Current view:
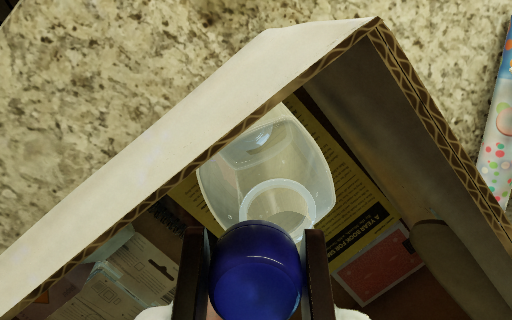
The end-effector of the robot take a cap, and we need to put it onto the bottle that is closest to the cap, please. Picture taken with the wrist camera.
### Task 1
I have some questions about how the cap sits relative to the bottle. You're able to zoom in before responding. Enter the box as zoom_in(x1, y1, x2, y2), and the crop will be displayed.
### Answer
zoom_in(150, 110, 360, 320)
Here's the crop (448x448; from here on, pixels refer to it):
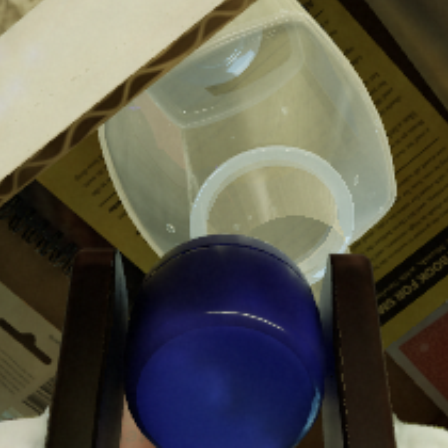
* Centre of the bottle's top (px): (289, 274)
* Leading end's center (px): (225, 308)
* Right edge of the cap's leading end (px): (312, 291)
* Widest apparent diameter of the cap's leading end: 178 px
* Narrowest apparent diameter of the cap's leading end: 150 px
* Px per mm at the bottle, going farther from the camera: 4.8
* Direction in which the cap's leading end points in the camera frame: [0.01, -0.35, 0.94]
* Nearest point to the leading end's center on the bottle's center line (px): (295, 292)
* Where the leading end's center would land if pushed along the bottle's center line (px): (222, 289)
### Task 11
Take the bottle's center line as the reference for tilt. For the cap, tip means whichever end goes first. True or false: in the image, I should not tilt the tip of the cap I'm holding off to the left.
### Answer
False
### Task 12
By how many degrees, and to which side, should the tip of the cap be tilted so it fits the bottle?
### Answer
6° to the left
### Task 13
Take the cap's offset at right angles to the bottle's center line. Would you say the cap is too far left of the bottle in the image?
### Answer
Yes
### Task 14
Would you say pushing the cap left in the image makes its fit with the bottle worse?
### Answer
Yes
